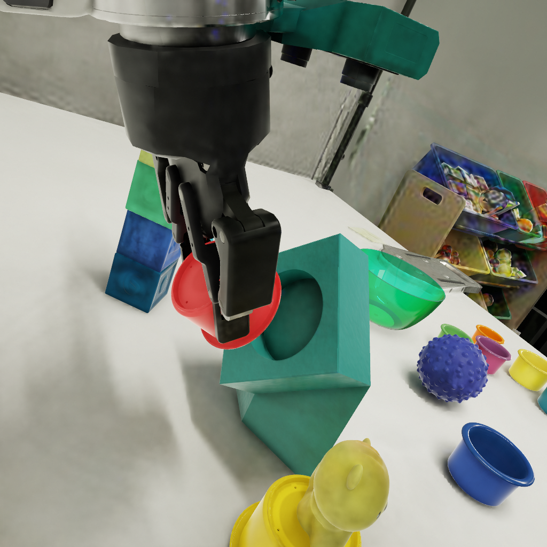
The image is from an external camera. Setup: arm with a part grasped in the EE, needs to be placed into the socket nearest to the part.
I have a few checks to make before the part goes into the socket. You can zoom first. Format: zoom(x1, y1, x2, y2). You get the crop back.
zoom(160, 210, 350, 400)
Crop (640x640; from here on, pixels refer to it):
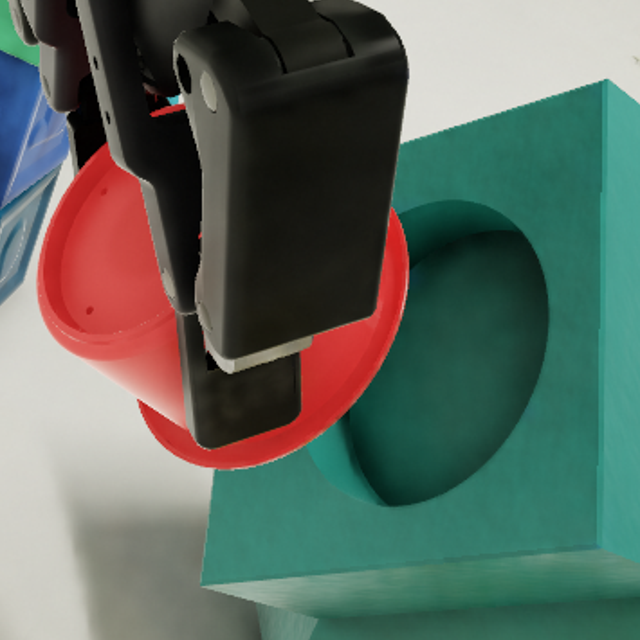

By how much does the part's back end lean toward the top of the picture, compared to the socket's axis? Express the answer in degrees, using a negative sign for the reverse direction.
8

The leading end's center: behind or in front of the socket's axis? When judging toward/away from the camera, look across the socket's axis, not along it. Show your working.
Leading end at [271, 316], socket at [414, 348]
Gap along the axis ≈ 41.8 mm
Pushed straight in, it lands at [395, 374]
Its miss has a component of 6.7 px away from the viewer
Scale that way ≈ 3.13 px/mm
Offset = 6.7 / 3.13 = 2.1 mm
Final answer: behind

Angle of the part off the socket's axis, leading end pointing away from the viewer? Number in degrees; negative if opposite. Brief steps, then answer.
Leading end at [271, 316]
30 mm back along its center line: [184, 252]
If it were straight, that would be at [168, 268]
The difference has a component of 5.4 px toward the viewer
At about 3.02 px/mm, that's 5.4 / 3.02 = 1.8 mm
Its back end leans asin(1.8 / 30) = 3° that way, so its leading end points away from the viewer
Final answer: 3

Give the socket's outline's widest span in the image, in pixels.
320

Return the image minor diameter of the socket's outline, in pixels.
233

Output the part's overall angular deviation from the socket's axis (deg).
9
